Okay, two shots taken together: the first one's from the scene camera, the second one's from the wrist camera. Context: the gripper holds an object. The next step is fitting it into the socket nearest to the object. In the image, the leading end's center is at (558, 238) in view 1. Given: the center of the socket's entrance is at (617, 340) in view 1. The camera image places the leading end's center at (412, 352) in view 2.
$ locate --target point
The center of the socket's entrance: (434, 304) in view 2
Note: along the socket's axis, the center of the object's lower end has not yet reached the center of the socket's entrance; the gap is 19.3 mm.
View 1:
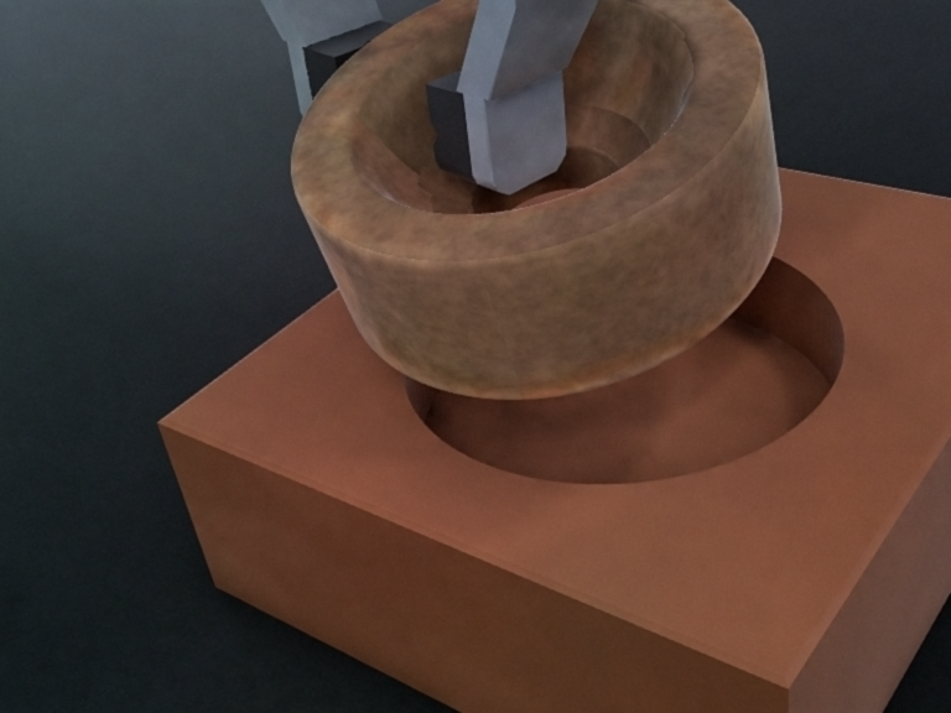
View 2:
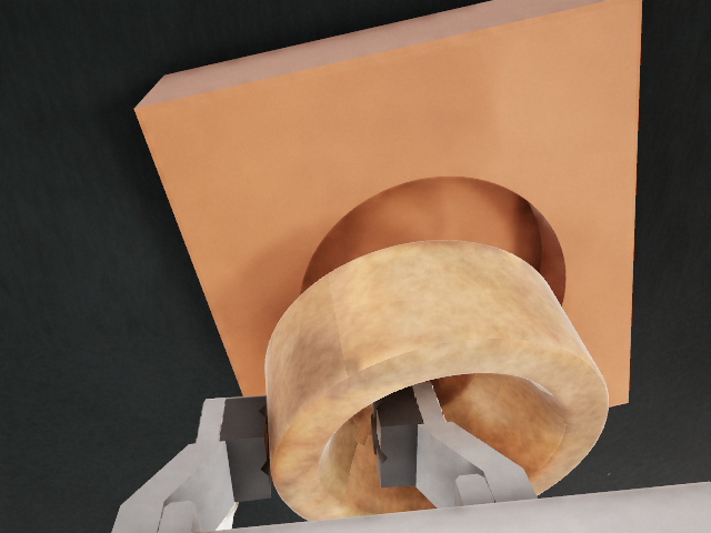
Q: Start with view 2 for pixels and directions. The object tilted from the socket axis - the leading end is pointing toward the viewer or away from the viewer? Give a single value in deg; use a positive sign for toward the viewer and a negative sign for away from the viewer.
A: 13
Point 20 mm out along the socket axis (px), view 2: (451, 344)
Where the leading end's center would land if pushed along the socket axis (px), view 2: (400, 313)
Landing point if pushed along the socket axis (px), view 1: (568, 328)
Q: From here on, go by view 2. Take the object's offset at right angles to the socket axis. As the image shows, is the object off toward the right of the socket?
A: No
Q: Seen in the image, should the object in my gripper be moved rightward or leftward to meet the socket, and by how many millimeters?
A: Rightward, 10 mm
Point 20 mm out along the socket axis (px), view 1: (609, 245)
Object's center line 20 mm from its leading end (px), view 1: (532, 149)
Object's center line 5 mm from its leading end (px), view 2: (417, 367)
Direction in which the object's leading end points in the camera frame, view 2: [-0.16, -0.65, 0.75]
